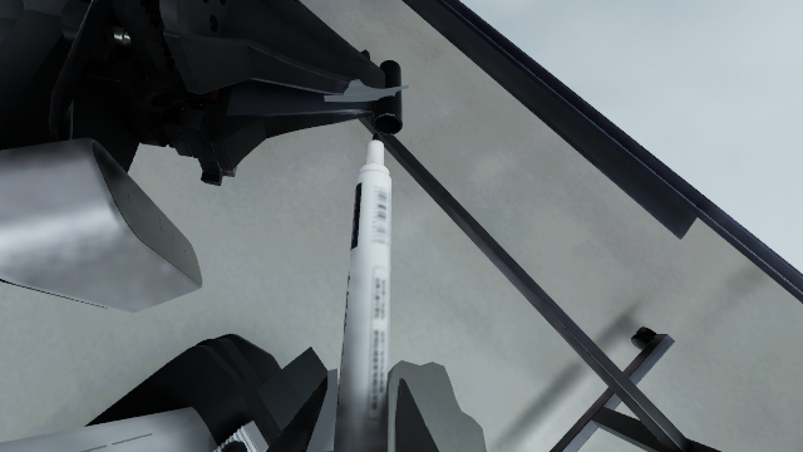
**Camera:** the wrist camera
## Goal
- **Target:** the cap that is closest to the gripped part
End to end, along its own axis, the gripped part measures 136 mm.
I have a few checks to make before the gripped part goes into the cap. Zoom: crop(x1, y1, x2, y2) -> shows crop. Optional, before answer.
crop(320, 70, 450, 200)
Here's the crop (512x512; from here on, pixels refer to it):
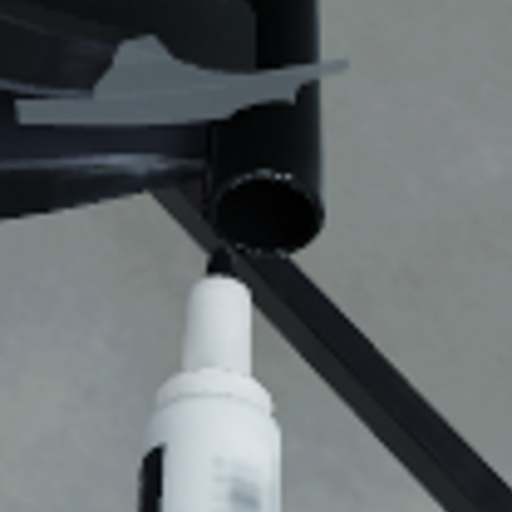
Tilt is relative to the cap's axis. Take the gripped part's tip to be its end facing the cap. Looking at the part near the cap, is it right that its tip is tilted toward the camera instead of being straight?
No
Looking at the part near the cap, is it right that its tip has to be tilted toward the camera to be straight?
Yes
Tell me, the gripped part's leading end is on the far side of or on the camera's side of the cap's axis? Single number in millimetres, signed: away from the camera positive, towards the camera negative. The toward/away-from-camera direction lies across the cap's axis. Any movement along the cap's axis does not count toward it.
1.9
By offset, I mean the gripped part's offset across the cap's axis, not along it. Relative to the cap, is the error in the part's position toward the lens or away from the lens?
Away from the lens
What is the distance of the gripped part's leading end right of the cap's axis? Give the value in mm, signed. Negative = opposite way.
-4.9
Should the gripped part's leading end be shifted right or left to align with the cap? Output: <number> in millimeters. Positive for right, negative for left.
4.9
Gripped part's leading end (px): (221, 247)
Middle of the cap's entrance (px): (264, 217)
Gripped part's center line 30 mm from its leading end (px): (211, 459)
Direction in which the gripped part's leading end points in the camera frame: [0.00, -0.89, 0.45]
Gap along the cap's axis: 3.3 mm
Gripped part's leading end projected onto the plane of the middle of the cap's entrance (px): (223, 225)
